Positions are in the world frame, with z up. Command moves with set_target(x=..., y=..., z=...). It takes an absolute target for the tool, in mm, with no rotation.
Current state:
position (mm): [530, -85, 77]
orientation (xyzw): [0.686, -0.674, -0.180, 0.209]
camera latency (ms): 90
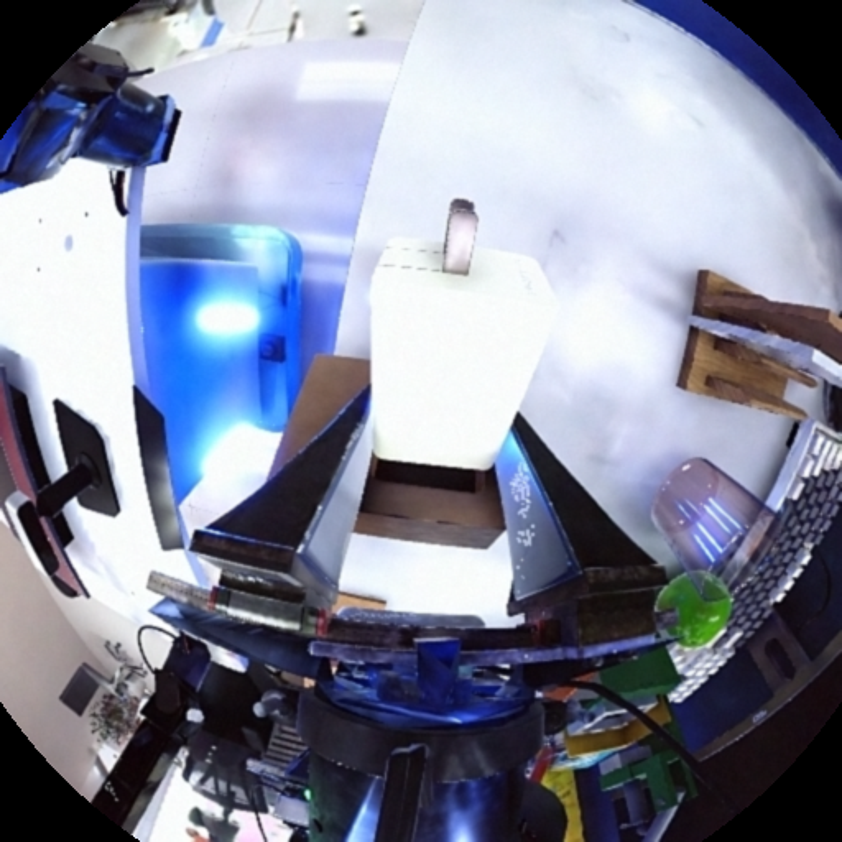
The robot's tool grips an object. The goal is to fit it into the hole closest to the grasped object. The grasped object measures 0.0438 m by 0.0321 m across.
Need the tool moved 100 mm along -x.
set_target(x=430, y=-85, z=77)
